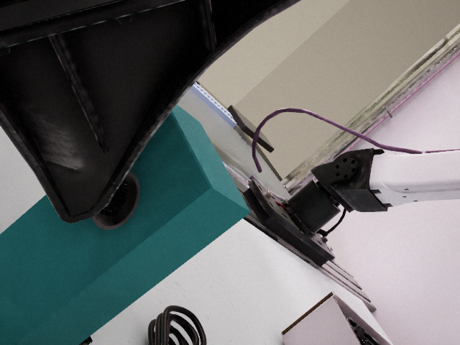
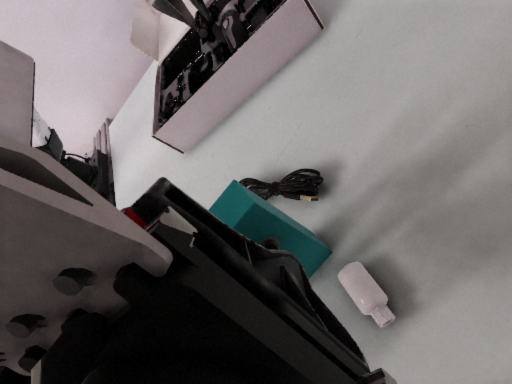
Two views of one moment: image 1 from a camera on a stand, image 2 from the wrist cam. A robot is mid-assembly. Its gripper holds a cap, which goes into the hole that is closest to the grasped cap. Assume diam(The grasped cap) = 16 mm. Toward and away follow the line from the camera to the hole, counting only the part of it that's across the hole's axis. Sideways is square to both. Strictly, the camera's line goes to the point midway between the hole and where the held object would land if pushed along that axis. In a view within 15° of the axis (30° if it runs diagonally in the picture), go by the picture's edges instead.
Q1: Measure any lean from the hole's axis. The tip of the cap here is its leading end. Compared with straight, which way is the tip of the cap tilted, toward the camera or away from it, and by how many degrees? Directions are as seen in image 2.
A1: Toward the camera, 11°
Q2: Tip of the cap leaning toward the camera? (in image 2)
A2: Yes
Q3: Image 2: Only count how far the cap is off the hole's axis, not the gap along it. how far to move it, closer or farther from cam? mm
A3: farther, 1.9 mm
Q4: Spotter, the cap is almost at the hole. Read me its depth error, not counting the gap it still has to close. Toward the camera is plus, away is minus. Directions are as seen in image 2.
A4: +1.9 mm
